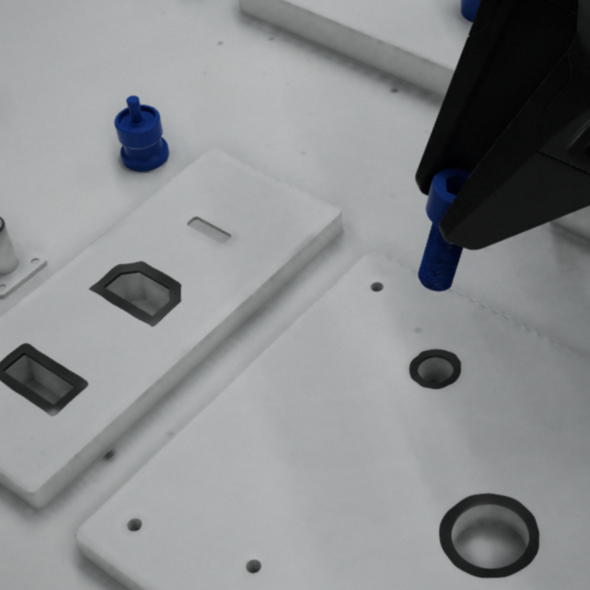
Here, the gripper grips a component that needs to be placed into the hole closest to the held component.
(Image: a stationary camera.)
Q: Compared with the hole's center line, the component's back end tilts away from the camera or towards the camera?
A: Away
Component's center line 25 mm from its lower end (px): (457, 198)
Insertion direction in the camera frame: [0.06, 0.68, 0.73]
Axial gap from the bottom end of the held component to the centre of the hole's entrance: 29 mm
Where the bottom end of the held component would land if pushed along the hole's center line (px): (437, 360)
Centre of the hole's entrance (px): (435, 368)
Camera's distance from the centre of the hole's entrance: 31.9 cm
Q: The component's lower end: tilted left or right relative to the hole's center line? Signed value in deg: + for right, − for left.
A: -12
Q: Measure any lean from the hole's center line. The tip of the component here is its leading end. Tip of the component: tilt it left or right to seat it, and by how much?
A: Right by 12°
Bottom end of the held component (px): (434, 279)
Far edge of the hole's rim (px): (435, 354)
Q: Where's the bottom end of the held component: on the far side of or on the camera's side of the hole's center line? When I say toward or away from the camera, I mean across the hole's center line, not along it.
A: Far side
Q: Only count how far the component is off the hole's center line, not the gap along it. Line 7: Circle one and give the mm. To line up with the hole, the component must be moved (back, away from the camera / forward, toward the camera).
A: Forward, toward the camera, 3 mm
